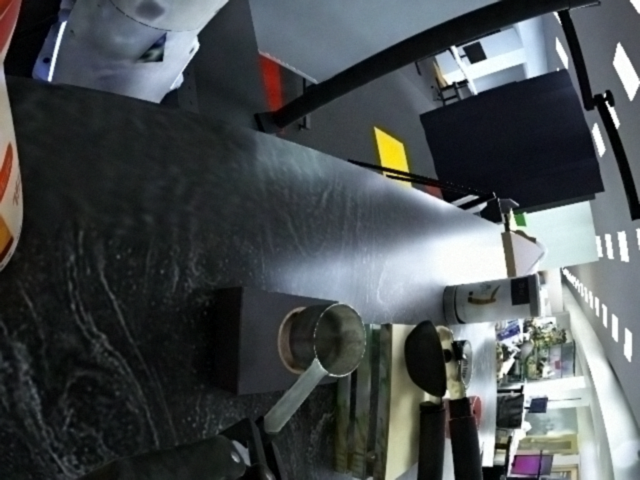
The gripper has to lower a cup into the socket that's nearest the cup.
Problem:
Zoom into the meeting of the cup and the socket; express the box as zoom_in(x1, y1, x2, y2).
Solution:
zoom_in(210, 230, 400, 420)
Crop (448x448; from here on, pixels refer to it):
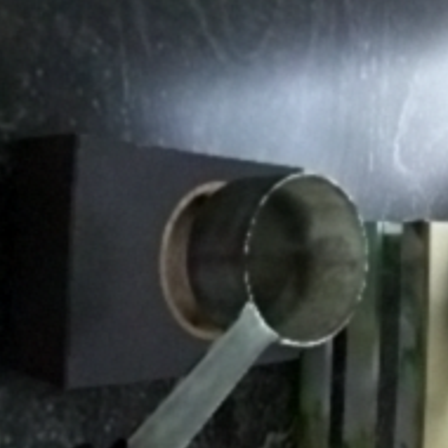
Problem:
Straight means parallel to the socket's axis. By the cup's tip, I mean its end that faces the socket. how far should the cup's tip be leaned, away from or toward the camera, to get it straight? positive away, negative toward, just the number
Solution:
-7°
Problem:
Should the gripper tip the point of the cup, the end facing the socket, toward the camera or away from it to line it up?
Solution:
Toward the camera
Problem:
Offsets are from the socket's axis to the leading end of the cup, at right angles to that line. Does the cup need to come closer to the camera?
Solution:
No.
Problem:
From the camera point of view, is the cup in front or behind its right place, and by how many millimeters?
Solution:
In front, 21.2 mm
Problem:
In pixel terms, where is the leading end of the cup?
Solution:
(245, 257)
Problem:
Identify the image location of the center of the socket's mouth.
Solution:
(220, 261)
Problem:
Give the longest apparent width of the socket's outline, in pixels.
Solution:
145 px
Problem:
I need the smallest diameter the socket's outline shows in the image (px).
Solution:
103 px
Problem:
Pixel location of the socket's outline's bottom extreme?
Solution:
(216, 333)
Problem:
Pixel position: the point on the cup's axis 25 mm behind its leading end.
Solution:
(314, 259)
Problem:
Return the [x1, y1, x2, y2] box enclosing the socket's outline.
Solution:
[165, 188, 268, 332]
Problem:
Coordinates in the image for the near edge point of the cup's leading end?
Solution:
(182, 252)
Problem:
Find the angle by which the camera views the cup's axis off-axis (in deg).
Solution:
41°
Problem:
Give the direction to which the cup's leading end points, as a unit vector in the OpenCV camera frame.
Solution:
[-0.67, 0.21, 0.72]
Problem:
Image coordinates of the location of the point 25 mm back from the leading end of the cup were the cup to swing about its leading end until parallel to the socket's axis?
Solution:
(322, 260)
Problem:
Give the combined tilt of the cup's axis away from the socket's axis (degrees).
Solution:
7°
